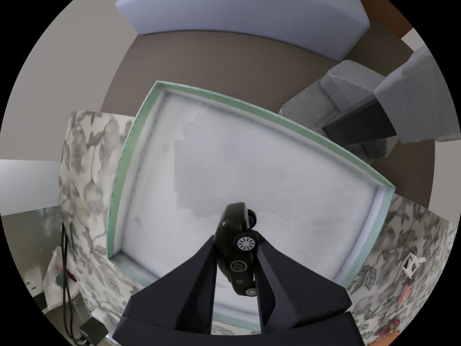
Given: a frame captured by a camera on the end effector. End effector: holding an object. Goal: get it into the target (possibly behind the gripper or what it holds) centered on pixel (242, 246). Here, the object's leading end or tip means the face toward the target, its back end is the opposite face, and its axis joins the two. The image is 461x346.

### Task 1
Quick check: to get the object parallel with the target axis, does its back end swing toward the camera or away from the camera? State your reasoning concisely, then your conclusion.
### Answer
Leading end at (245, 242)
30 mm back along its center line: (244, 270)
If it were straight, that would be at (245, 263)
The difference has a component of 7.8 px away from the camera
At about 1.32 px/mm, that's 7.8 / 1.32 = 5.9 mm
Its back end leans asin(5.9 / 30) = 11° that way, so its leading end points toward the camera
Final answer: toward
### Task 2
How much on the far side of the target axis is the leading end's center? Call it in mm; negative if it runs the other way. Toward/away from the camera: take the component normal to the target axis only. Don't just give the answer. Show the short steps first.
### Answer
Leading end at (245, 242), target at (242, 246)
Gap along the axis ≈ 20.0 mm
Pushed straight in, it lands at (245, 232)
Its miss has a component of 13.6 px toward the camera
Scale that way ≈ 1.0 px/mm
Offset = 13.6 / 1.0 = 13.6 mm
Final answer: -13.6
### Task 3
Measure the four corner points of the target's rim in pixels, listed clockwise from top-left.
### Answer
(153, 80), (394, 185), (303, 334), (104, 258)
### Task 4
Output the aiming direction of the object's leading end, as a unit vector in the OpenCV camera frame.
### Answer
[0.09, -0.21, 0.97]
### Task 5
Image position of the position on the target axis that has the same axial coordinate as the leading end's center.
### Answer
(242, 257)
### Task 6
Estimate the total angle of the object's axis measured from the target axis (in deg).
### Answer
11 degrees
